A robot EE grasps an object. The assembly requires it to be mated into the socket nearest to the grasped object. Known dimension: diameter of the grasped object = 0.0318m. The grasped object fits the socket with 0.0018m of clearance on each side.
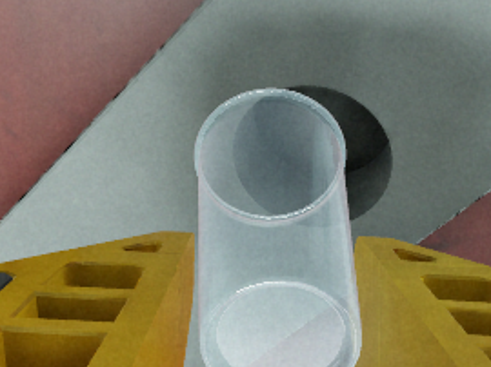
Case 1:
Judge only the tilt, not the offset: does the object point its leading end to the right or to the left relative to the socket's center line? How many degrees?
left, 12°
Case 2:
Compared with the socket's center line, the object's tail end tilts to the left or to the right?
right
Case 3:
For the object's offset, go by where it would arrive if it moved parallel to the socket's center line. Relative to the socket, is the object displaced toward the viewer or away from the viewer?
Toward the viewer
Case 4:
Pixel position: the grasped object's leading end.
(269, 156)
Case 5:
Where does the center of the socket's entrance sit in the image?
(310, 159)
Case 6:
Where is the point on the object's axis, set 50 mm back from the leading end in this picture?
(279, 320)
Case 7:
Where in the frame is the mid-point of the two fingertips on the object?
(275, 270)
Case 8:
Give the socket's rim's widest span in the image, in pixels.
161 px
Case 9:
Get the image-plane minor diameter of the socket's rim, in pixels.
139 px
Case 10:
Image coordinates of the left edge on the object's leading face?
(195, 139)
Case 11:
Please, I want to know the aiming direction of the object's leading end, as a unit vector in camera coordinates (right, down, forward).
[0.01, -0.41, 0.91]
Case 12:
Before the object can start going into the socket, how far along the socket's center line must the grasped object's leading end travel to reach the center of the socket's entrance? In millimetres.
9 mm
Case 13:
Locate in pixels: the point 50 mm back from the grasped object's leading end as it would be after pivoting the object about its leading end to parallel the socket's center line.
(211, 313)
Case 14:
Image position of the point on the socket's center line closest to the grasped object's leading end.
(305, 179)
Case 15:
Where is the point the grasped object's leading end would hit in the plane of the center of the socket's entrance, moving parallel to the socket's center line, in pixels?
(276, 137)
